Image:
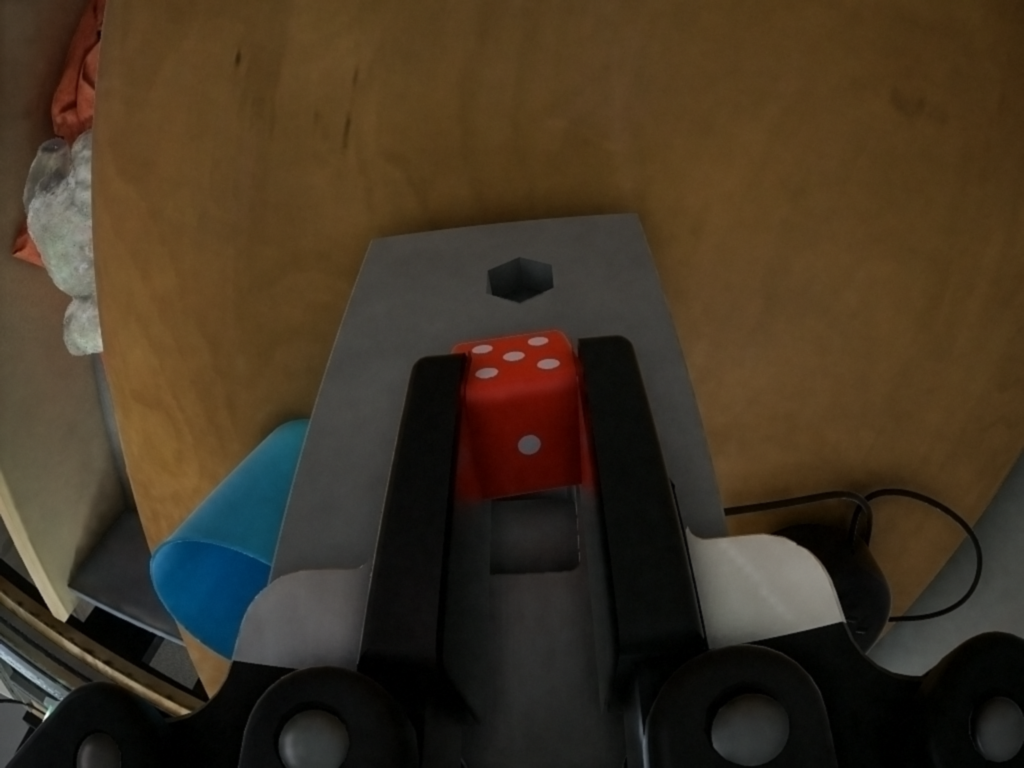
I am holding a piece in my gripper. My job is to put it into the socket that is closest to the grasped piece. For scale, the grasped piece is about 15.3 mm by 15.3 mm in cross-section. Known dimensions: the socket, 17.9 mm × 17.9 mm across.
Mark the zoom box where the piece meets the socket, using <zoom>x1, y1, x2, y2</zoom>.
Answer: <zoom>390, 230, 770, 610</zoom>
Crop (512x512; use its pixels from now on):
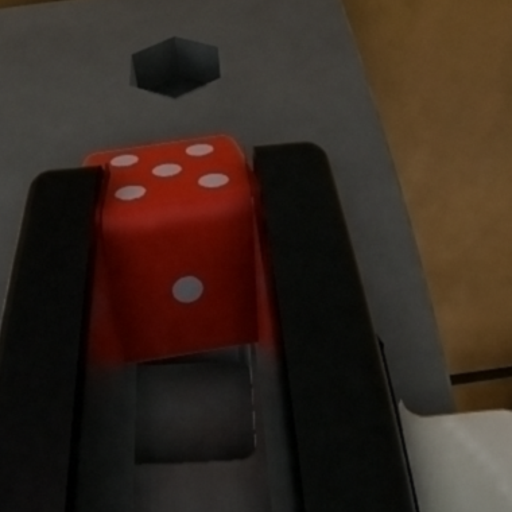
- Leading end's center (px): (183, 312)
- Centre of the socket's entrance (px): (175, 392)
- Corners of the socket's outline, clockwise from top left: (104, 331), (248, 323), (257, 458), (96, 465)
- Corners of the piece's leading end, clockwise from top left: (102, 283), (242, 261), (278, 345), (110, 373)
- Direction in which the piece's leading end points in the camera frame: [0.10, 0.89, 0.45]
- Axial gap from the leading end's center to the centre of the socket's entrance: 17 mm
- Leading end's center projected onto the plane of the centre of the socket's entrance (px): (196, 389)
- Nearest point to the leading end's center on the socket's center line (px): (158, 316)
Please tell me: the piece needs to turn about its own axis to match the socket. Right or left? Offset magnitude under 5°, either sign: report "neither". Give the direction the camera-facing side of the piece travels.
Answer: Left
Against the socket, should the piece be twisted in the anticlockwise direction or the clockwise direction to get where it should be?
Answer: clockwise
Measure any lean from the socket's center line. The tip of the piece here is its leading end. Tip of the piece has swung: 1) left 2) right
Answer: 1
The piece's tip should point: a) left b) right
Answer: b
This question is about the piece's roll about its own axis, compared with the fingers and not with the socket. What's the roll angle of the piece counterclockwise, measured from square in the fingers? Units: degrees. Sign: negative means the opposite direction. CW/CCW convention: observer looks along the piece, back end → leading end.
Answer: +8.3
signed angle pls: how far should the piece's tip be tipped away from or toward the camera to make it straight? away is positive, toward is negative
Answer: +21.0°
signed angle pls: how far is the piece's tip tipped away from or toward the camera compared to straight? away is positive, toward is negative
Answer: -21.0°
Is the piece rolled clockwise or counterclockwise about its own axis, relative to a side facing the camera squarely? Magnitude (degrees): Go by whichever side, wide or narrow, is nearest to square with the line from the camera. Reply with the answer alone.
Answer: 4.6° counterclockwise
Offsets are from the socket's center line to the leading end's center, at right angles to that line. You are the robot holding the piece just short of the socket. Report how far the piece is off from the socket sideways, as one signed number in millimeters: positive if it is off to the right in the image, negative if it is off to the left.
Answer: +2 mm
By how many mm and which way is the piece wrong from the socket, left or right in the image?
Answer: 2 mm right
